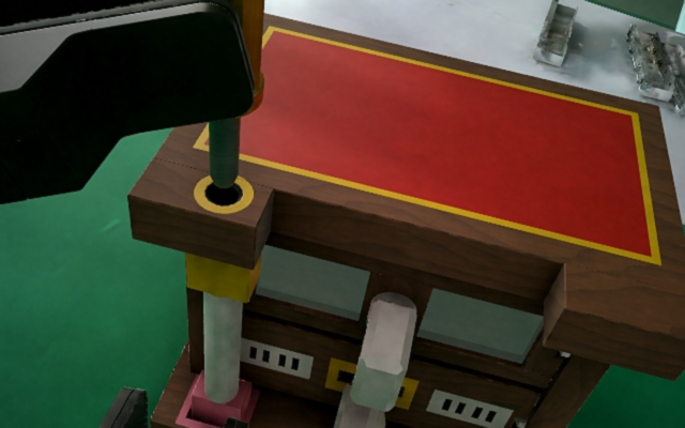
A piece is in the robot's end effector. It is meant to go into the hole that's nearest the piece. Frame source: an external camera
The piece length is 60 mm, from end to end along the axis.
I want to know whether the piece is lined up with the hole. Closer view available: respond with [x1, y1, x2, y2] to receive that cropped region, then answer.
[140, 80, 350, 290]
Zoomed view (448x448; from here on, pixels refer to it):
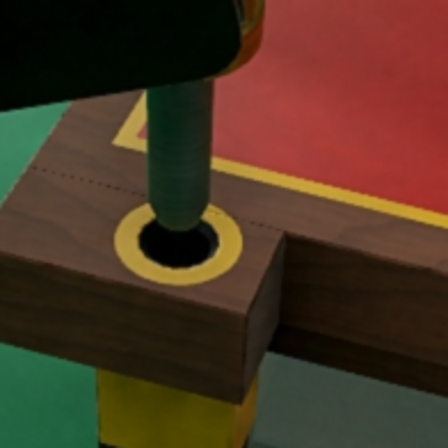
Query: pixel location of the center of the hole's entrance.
(178, 240)
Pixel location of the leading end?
(178, 217)
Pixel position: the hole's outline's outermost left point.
(142, 239)
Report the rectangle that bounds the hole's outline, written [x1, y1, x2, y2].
[143, 217, 214, 264]
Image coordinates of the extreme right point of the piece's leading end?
(204, 218)
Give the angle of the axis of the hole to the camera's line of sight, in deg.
47 deg
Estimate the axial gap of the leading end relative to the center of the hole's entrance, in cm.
0.7 cm
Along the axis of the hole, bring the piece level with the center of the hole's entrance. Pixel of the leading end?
(177, 265)
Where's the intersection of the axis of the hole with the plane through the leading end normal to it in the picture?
(179, 192)
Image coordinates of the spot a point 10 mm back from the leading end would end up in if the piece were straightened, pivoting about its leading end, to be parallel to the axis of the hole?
(179, 138)
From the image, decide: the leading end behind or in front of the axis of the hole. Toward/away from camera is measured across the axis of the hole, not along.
In front
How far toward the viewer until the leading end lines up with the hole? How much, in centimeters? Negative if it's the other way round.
-0.4
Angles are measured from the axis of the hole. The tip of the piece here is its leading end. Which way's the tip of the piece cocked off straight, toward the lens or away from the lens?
Away
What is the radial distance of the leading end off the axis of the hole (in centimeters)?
0.4 cm
